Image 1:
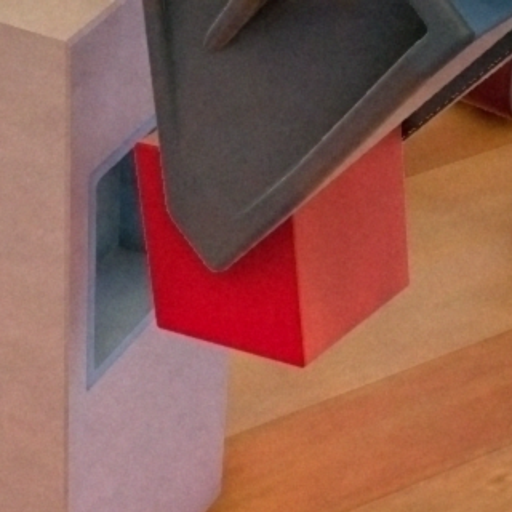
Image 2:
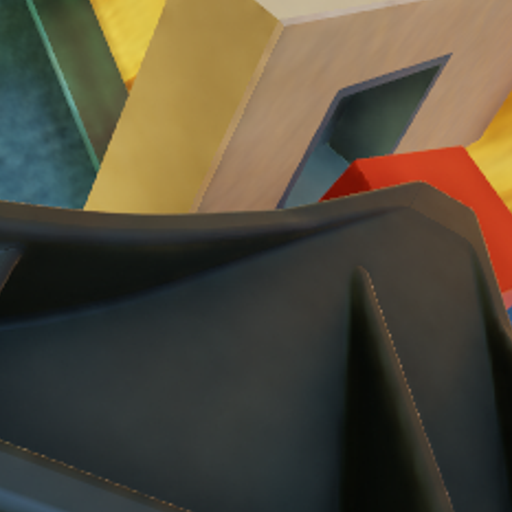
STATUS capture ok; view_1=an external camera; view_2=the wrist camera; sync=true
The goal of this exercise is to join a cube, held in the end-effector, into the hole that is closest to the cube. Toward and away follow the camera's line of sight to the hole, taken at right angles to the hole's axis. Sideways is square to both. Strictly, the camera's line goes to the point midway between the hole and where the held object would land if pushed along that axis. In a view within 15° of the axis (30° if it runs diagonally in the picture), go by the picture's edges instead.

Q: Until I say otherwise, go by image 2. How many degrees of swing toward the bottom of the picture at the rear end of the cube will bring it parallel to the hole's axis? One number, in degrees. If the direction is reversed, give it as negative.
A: -14
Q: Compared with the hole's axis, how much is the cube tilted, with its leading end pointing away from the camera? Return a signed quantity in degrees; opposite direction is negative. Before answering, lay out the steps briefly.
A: If it were straight, the cube would be seen about 75° from end-on
It's seen about 72° from end-on
Its rear end leans 75 - 72 = 3° nearer to the camera, so its leading end points further from the camera
Final answer: 3
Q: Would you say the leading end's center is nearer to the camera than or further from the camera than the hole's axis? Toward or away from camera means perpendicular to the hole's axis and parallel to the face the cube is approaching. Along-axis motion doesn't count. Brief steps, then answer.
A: Image 2: leading end at (365, 200), hole at (358, 146)
Image 1: leading end at (201, 200), hole at (147, 227)
Let g be the gap along the axis, d the offset away from image 2's camera, and s the offset downward in image 2
s ≈ 6.6 mm
In image 2 it looks 7.3 mm out along the axis: 0.95 g + 0.31 d - 0.01 s = 7.3
In image 1 it looks -6.7 mm across the axis (down is positive): 1.0 d + 0.05 s = -6.7
Solving: g = 10.0 mm, d = -7.0 mm
Final answer: nearer
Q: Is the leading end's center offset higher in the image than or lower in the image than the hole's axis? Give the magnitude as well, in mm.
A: 6.6 mm lower
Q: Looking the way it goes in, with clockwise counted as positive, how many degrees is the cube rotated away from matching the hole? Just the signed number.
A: +2
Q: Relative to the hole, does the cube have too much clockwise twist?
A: Yes.
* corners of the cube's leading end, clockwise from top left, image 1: (131, 142), (247, 72), (264, 251), (154, 328)
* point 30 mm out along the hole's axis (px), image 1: (319, 284)
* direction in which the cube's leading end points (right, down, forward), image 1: [-0.77, -0.23, 0.60]
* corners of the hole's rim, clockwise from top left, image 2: (341, 97), (442, 63), (371, 183), (265, 239)
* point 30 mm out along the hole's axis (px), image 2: (478, 250)
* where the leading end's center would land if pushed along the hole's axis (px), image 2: (326, 165)
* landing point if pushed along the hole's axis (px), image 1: (144, 181)
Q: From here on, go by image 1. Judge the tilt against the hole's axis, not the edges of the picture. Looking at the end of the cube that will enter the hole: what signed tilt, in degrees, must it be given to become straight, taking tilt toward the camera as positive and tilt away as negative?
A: 15°
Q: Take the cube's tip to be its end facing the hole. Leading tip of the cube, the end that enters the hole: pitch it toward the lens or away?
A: Toward the lens
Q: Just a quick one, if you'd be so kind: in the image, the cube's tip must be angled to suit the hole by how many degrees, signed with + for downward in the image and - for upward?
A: -3°
